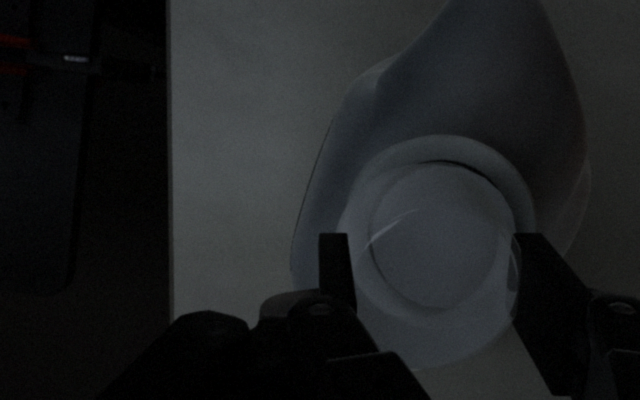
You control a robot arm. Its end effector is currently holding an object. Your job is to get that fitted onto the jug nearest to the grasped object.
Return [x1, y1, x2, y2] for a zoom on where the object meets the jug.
[210, 30, 560, 380]
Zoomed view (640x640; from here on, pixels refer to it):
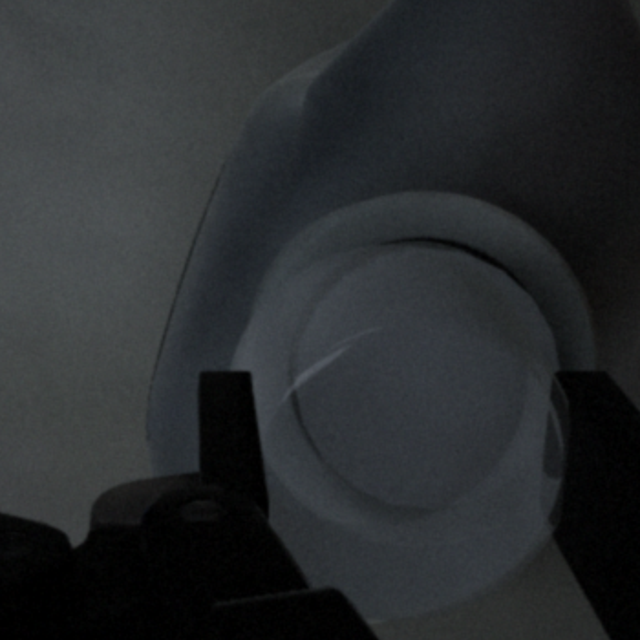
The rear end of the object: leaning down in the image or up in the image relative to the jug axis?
Down
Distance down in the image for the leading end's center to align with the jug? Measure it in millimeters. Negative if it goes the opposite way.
-1.2
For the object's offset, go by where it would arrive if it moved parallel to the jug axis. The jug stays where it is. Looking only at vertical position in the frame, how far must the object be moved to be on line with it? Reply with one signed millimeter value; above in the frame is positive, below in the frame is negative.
+1.2 mm
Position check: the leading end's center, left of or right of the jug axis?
Left
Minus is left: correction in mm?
7.4 mm
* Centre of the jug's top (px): [427, 379]
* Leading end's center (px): [380, 393]
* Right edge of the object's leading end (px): [536, 388]
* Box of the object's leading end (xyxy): [227, 244, 533, 530]
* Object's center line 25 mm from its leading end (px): [409, 472]
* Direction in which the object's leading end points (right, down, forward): [-0.02, -0.34, 0.94]
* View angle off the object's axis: 25°
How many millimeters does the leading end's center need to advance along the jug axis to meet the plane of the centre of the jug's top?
Hard to tell when looking along the axis: probably 0 to 17 mm. A side view would help.
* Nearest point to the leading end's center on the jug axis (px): [431, 386]
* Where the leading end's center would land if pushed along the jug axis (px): [377, 386]
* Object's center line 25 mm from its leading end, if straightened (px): [389, 419]
